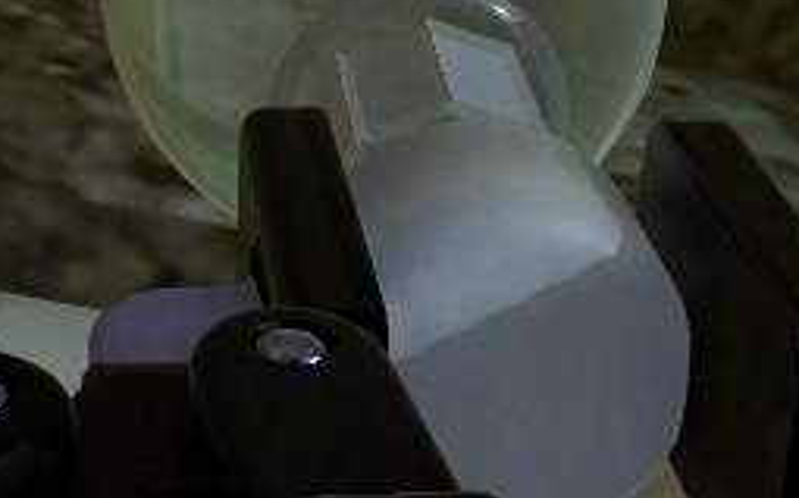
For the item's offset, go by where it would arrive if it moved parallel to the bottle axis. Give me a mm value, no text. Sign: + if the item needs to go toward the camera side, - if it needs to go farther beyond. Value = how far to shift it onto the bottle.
-1.6
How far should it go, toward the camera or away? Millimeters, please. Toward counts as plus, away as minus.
-1.6 mm
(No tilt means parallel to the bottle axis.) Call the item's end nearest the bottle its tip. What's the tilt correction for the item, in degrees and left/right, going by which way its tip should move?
2° right
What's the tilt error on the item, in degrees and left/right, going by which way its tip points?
2° left
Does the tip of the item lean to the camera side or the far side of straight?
It leans to the far side, by 9°.
